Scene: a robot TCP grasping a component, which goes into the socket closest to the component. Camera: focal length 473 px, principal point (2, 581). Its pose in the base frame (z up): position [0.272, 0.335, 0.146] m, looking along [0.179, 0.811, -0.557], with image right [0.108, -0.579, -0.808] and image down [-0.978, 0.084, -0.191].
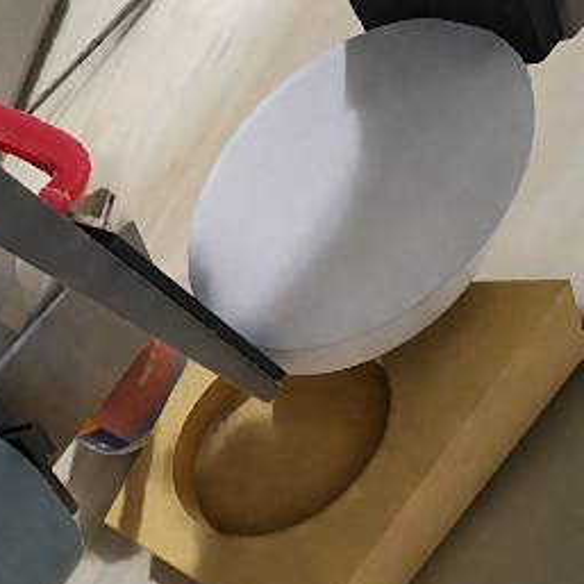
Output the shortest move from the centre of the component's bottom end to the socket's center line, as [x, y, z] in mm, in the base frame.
[-30.5, 23.1, 0.0]

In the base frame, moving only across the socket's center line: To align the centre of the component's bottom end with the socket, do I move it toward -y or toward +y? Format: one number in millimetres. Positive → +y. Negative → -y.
23.1

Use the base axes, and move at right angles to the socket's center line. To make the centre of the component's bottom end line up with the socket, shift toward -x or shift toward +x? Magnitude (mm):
30.5 mm -x
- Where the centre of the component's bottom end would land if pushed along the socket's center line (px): (363, 285)
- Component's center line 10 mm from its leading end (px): (333, 224)
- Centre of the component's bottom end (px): (336, 246)

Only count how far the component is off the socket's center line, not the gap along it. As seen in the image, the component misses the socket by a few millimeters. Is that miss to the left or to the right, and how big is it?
To the right, 35.1 mm

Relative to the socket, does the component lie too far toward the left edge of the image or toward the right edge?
It lies too far toward the right edge.

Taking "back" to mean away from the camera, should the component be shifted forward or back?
forward

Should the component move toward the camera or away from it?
toward

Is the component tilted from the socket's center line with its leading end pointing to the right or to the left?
Left

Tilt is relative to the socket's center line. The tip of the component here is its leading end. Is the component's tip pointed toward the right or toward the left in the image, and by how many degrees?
Toward the left, 4.9°
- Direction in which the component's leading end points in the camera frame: [0.61, -0.11, 0.79]
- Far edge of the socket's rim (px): (216, 377)

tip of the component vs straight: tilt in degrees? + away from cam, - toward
+24.4°
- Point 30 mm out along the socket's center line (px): (196, 389)
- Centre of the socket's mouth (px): (262, 436)
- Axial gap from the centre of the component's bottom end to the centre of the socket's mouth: 15.7 mm
